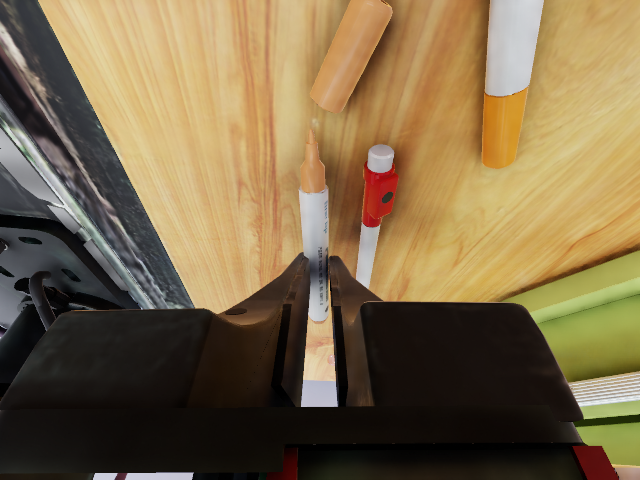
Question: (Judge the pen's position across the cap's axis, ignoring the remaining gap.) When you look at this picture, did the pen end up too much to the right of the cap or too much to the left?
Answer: left
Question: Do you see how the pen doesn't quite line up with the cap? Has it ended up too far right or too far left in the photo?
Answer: It's ended up too far left.
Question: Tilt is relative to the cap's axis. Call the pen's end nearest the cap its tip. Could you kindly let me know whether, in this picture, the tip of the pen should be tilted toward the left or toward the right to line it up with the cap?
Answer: The tip should be tilted toward the right.
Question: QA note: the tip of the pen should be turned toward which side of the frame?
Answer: Right
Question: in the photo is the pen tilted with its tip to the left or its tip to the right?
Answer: left
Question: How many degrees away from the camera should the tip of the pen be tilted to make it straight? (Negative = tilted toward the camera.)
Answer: -8°
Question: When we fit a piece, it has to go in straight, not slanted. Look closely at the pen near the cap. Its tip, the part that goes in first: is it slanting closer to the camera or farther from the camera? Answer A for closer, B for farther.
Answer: B
